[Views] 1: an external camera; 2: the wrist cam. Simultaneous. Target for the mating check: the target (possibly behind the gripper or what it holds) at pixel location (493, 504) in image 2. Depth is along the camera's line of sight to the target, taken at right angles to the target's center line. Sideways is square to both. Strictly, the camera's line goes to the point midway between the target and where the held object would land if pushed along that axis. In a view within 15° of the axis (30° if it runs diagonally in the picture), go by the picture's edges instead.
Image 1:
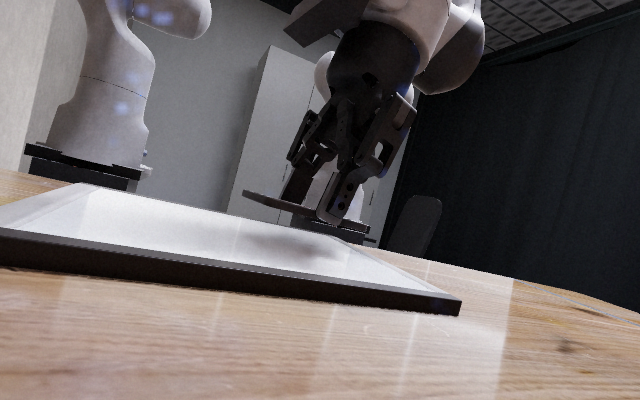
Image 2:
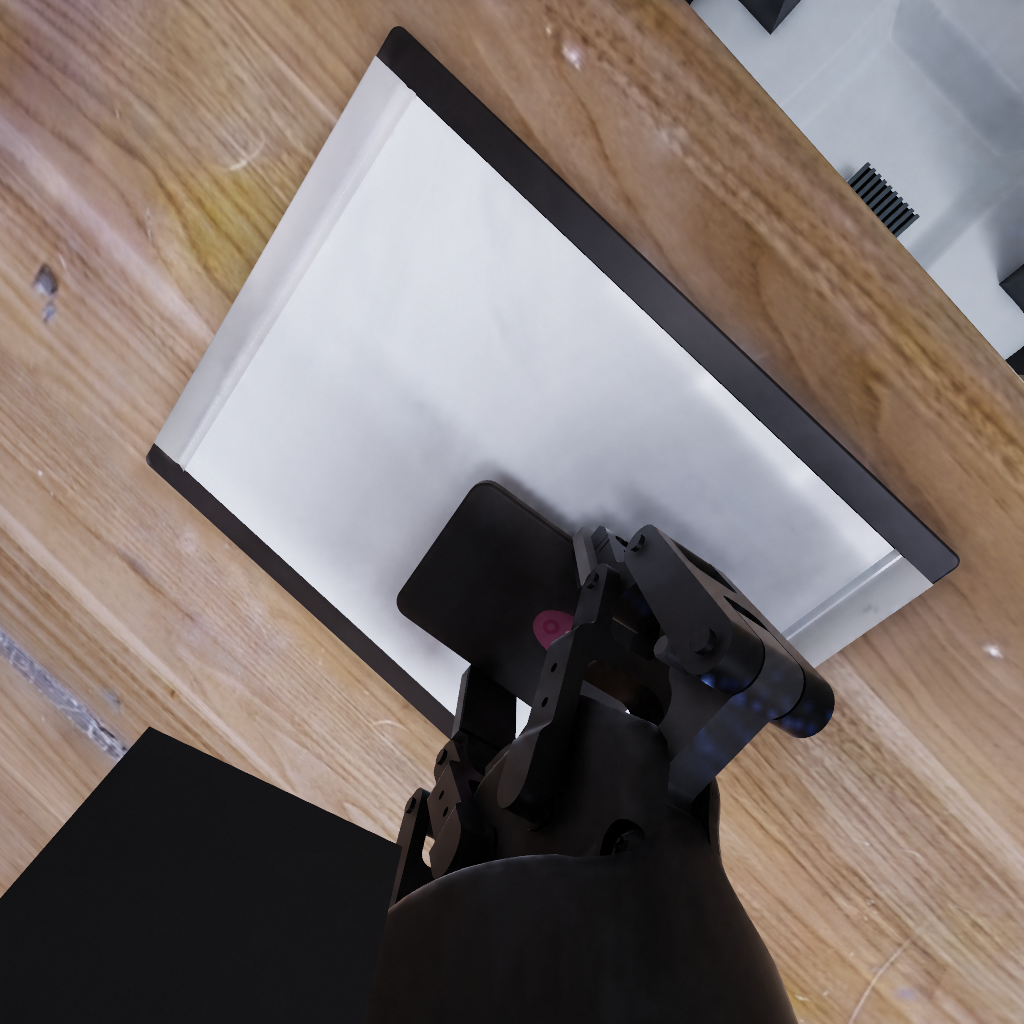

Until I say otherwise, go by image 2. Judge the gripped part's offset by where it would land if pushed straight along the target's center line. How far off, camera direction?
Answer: 18 mm too far from the camera.

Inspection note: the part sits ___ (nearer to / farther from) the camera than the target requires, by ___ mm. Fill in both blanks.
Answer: Farther from, 18 mm

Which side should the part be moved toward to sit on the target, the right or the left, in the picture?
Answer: left

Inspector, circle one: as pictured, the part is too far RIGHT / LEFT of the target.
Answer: Right

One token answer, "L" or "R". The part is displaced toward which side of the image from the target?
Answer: R

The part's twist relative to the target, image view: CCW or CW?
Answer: CCW

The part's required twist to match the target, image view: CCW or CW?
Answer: CW

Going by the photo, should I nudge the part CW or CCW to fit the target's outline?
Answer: Nudge it 7° CW.

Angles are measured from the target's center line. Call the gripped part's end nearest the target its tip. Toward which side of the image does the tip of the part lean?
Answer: Left

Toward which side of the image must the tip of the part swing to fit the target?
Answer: Right
